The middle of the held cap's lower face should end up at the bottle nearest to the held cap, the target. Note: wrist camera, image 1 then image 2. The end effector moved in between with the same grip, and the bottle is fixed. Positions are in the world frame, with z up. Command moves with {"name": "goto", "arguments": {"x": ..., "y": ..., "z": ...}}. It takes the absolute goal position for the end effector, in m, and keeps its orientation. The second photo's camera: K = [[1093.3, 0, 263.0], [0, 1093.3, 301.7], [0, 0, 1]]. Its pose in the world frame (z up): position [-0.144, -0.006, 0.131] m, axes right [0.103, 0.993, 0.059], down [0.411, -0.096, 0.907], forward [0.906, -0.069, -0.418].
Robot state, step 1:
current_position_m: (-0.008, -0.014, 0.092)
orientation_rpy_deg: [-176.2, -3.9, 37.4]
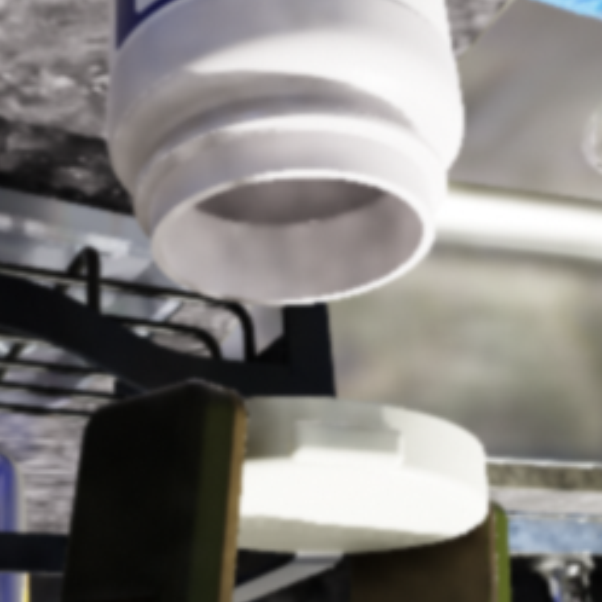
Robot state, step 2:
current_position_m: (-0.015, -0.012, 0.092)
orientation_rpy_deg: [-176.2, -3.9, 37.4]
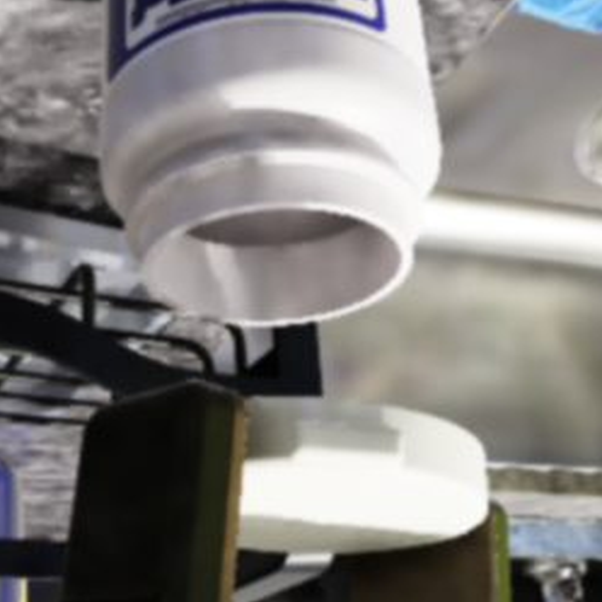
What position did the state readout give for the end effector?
(-0.015, -0.012, 0.092)

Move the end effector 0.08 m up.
{"name": "goto", "arguments": {"x": -0.015, "y": -0.012, "z": 0.172}}

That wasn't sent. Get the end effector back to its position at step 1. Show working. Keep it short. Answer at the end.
Now at (-0.015, -0.012, 0.092)
Move by (0.007, -0.002, 0.000)
x: -0.015 + 0.007 = -0.008
y: -0.012 - 0.002 = -0.014
z: 0.092 + 0.000 = 0.092
So: {"name": "goto", "arguments": {"x": -0.008, "y": -0.014, "z": 0.092}}
